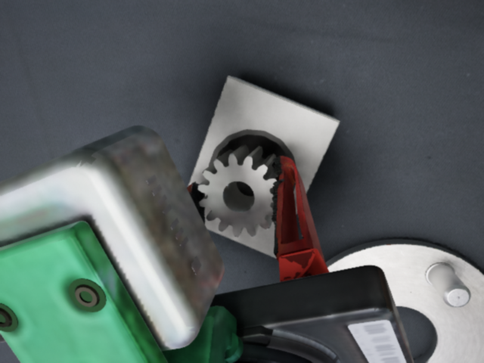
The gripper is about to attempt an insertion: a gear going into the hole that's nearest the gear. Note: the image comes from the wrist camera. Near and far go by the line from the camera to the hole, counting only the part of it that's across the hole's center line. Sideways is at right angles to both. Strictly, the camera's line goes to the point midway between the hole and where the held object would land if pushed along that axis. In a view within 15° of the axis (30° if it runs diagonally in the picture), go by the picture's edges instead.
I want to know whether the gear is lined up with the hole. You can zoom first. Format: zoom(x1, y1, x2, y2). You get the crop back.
zoom(150, 60, 330, 240)
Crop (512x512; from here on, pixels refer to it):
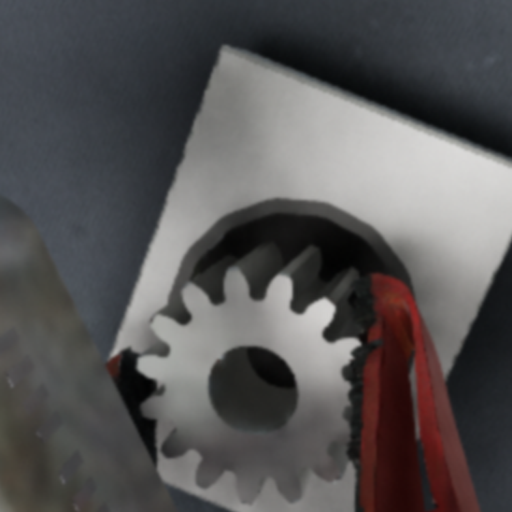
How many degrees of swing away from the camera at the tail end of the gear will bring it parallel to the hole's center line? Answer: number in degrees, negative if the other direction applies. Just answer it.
-3.9
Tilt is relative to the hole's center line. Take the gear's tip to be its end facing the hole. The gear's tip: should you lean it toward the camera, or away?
away
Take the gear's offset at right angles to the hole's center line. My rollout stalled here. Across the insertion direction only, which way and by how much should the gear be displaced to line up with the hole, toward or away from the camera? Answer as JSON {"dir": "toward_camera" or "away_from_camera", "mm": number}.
{"dir": "toward_camera", "mm": 3.7}
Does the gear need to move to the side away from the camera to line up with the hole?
No
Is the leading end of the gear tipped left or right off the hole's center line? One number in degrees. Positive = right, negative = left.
4.8
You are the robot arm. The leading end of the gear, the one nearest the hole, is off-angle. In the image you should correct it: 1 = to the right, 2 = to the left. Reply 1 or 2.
2
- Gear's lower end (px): (285, 350)
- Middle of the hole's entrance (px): (291, 325)
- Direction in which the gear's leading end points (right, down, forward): [0.24, -0.27, 0.93]
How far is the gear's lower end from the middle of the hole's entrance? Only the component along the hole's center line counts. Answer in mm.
Unclear when looking along the axis: probably 2 to 23 mm. A side view would settle it.
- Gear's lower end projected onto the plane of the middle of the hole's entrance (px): (288, 344)
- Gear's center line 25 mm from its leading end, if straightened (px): (268, 387)
